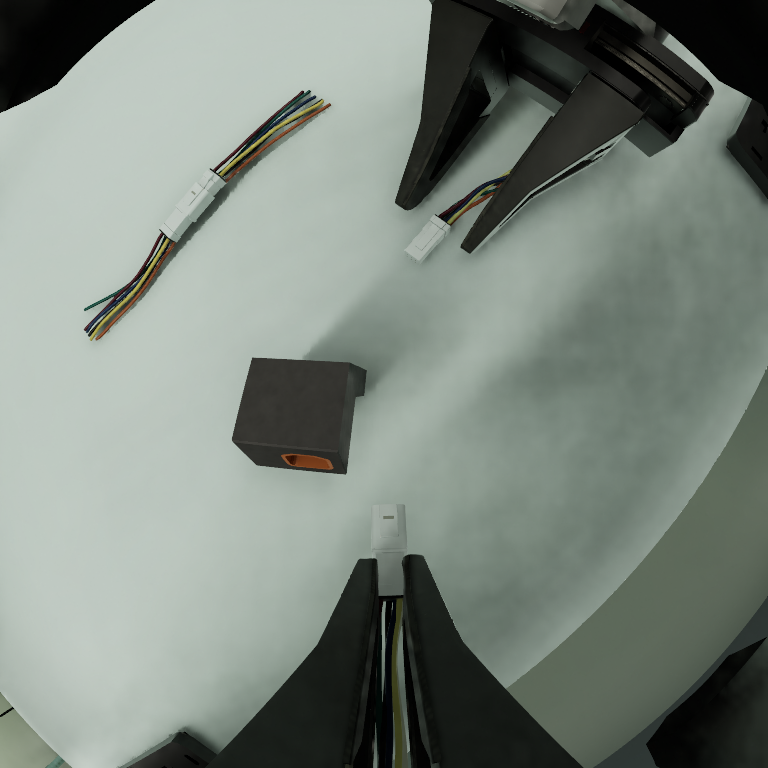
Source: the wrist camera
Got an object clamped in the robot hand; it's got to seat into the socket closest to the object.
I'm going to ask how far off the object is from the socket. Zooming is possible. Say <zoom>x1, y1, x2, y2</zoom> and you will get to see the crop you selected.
<zoom>240, 370, 510, 640</zoom>
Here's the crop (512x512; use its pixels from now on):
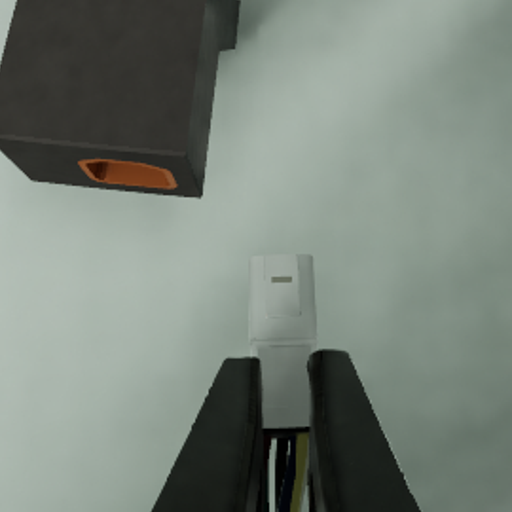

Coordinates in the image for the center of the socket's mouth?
(128, 175)

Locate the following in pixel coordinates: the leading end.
(280, 264)

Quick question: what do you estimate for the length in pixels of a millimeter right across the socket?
6.7

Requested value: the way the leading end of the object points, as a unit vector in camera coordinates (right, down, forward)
[-0.03, -0.77, 0.64]

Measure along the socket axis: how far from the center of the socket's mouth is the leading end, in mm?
9.5 mm

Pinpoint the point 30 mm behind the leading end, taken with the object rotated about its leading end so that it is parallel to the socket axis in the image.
(265, 458)

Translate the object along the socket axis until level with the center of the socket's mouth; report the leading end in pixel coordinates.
(285, 205)

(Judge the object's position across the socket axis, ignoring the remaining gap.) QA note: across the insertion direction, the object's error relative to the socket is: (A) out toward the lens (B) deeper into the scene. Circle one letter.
B

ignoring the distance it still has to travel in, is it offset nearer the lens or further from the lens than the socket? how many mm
further from the lens, 6.9 mm

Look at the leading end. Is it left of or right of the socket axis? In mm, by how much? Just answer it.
right, 24.2 mm

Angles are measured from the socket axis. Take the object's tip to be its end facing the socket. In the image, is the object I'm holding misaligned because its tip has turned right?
No

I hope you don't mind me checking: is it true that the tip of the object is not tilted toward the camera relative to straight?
Yes

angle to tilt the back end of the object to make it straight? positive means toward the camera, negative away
-13°
